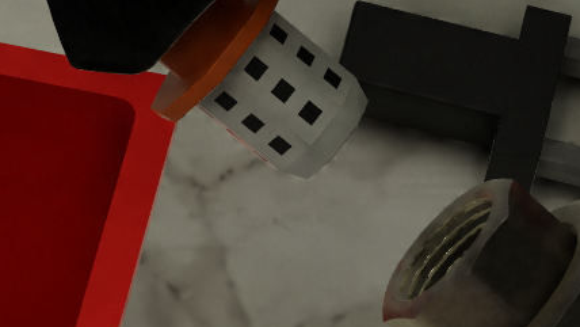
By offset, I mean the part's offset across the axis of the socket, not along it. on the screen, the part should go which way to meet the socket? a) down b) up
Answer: a
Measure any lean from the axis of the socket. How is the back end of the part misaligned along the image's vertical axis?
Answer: Tilted down
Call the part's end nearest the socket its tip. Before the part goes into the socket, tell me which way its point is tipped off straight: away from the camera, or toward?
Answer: Toward
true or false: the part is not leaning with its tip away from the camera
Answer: true
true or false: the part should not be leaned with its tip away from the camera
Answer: false
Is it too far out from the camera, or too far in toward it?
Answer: Too far out from the camera, 1.2 mm.
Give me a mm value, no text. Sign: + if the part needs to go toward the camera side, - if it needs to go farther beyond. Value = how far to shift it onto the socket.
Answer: 1.2
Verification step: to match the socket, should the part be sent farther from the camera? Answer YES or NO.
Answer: NO
